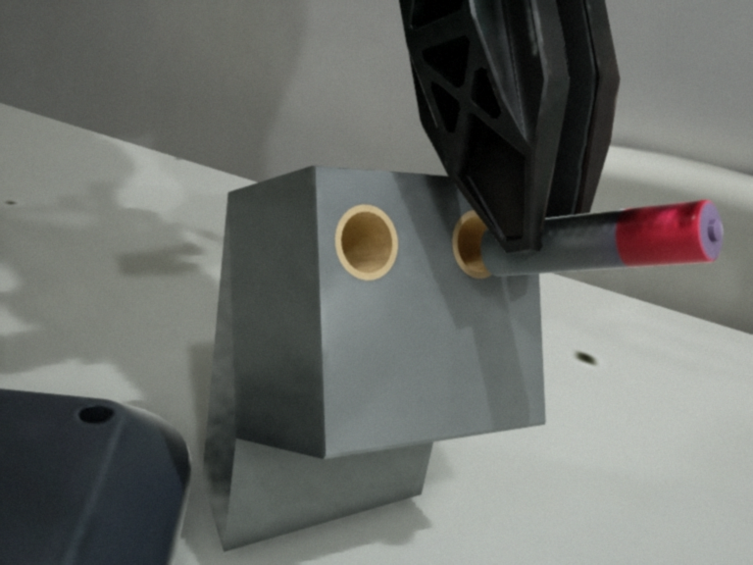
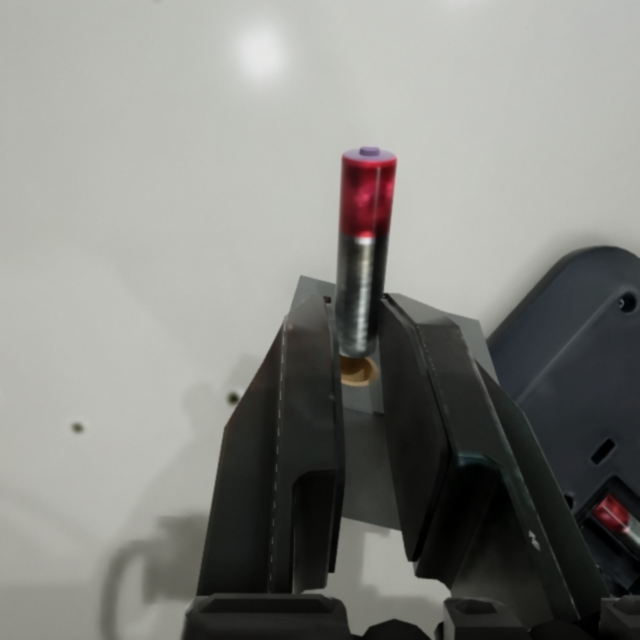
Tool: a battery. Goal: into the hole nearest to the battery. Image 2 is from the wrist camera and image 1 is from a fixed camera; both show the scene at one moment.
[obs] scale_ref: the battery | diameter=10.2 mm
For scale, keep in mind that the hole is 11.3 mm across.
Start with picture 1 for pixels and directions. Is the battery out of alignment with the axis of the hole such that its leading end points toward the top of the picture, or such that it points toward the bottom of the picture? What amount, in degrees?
Up, 1°
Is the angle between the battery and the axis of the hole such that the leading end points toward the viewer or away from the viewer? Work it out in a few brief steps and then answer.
If it were straight, the battery would be seen about 43° from end-on
It's seen about 55° from end-on
Its tail end leans 55 - 43 = 12° away from the viewer, so its leading end points toward the viewer
Final answer: Toward
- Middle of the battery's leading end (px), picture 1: (493,250)
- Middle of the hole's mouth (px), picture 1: (478,244)
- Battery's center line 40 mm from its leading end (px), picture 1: (692,232)
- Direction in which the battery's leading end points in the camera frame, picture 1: [-0.73, 0.05, 0.69]
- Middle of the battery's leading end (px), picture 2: (355,347)
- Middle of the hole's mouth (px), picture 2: (349,365)
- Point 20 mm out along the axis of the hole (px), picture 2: (374,292)
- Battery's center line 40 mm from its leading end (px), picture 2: (368,172)
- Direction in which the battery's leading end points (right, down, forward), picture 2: [-0.02, 0.85, 0.53]
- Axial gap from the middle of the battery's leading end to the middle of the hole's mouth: 4.3 mm
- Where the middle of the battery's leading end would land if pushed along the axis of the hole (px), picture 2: (350,361)
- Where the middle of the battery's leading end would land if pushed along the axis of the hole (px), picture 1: (478,252)
